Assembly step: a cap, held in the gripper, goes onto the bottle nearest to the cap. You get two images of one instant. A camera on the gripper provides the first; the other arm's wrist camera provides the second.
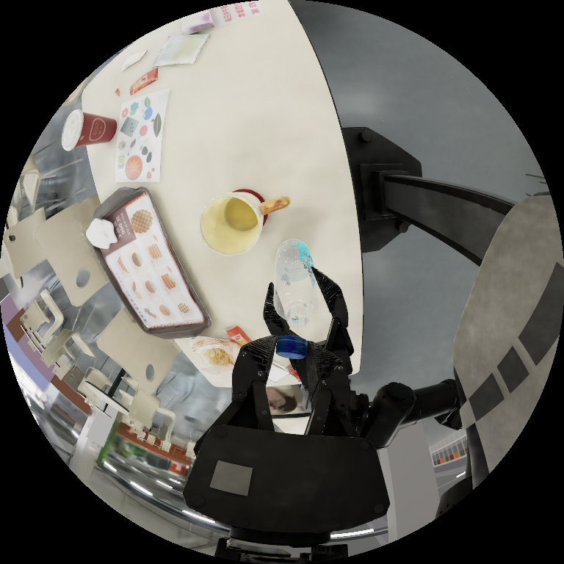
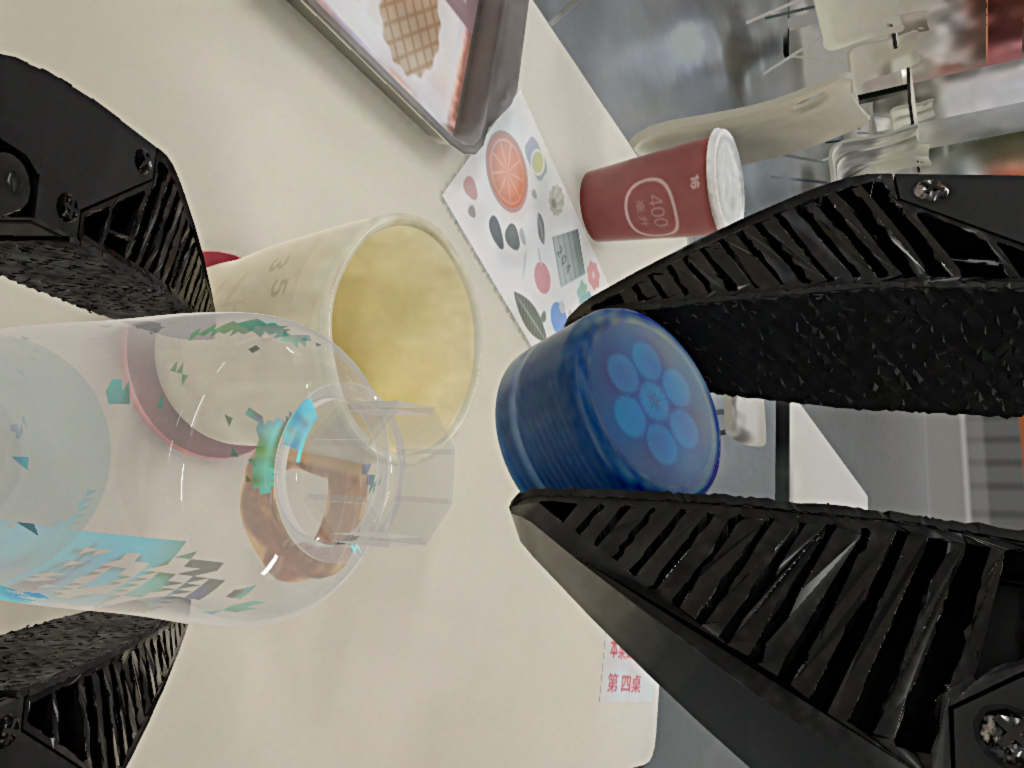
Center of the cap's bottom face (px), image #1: (292, 340)
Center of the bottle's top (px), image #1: (297, 321)
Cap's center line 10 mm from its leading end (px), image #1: (291, 349)
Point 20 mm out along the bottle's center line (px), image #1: (298, 334)
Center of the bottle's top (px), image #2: (412, 474)
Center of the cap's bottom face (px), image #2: (574, 439)
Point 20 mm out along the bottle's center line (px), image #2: (512, 477)
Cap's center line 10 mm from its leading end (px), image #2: (620, 417)
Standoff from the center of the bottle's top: 29.2 mm
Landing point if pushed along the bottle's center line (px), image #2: (424, 439)
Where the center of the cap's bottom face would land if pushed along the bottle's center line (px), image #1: (292, 321)
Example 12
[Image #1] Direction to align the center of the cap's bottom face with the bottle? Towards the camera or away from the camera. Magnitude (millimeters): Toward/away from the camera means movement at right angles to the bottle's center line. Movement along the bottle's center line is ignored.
0.5 mm away
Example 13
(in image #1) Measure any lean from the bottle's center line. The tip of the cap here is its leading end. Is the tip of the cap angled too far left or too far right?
Too far right
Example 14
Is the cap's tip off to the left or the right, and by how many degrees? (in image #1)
The right, 10°
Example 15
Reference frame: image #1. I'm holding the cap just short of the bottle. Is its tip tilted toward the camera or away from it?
Toward the camera.
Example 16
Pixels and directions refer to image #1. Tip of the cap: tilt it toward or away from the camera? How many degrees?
Away, 25°
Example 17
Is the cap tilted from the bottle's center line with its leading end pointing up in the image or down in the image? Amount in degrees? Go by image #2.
18° down
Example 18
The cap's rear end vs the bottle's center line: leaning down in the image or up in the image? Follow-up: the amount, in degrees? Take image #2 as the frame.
18° up
